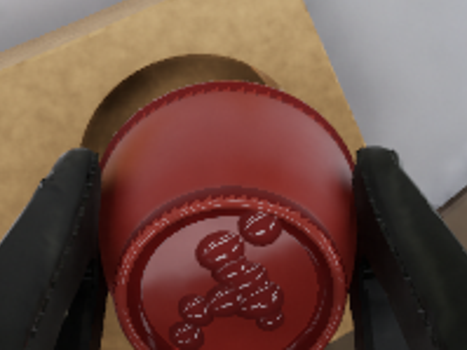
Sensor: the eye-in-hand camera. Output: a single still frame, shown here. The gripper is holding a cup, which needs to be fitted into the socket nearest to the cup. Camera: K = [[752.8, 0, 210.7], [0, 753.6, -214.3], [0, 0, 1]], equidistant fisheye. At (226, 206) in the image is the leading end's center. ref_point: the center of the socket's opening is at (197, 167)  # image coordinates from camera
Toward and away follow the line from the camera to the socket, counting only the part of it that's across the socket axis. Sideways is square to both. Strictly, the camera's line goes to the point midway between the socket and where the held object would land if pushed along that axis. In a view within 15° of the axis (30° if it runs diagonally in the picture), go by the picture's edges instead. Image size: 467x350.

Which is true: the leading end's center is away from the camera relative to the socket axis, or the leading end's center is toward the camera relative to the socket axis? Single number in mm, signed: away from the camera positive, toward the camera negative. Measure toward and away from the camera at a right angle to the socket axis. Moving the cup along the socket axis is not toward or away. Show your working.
Leading end at (226, 206), socket at (197, 167)
Gap along the axis ≈ 20.4 mm
Pushed straight in, it lands at (198, 168)
Its miss has a component of 1.8 px away from the camera
Scale that way ≈ 5.4 px/mm
Offset = 1.8 / 5.4 = 0.3 mm
=> +0.3
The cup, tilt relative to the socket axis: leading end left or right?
right
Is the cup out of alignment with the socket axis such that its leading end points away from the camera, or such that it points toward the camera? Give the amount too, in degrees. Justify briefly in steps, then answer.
Leading end at (226, 206)
30 mm back along its center line: (230, 293)
If it were straight, that would be at (292, 290)
The difference has a component of 29.1 px toward the camera
At about 7.61 px/mm, that's 29.1 / 7.61 = 3.8 mm
Its tail end leans asin(3.8 / 30) = 7° that way, so its leading end points away from the camera
=> 7° away
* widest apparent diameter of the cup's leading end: 266 px
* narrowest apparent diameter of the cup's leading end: 238 px
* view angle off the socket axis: 20°
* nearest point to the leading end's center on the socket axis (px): (225, 205)
